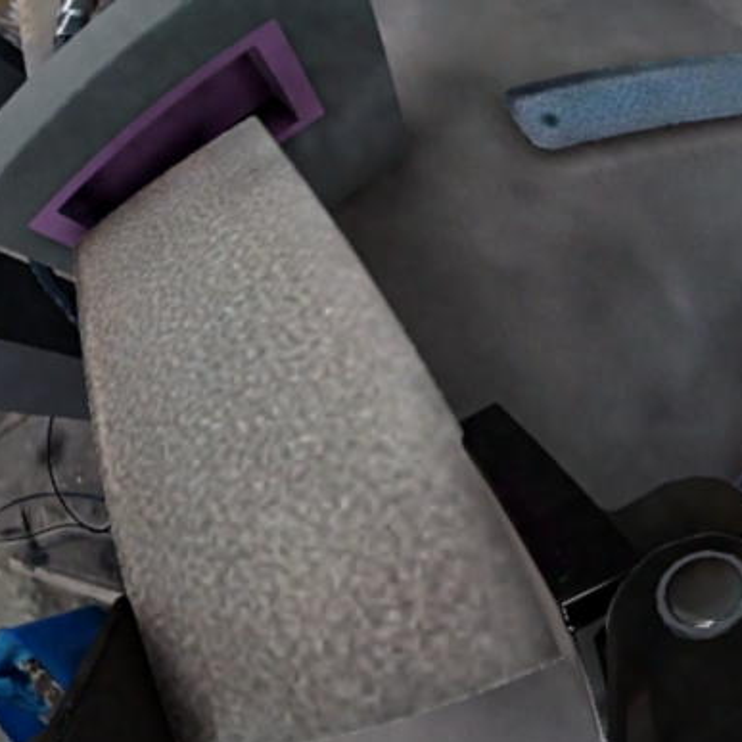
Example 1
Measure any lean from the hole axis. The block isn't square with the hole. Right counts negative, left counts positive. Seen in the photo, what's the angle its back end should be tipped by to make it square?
-8.8°

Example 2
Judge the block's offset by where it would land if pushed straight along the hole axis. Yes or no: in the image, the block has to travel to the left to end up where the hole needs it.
No

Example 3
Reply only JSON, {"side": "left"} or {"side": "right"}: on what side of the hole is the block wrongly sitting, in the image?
{"side": "left"}

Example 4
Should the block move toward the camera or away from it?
toward

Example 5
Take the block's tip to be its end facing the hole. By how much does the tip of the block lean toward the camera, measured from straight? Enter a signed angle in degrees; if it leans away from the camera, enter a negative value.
-14.6°
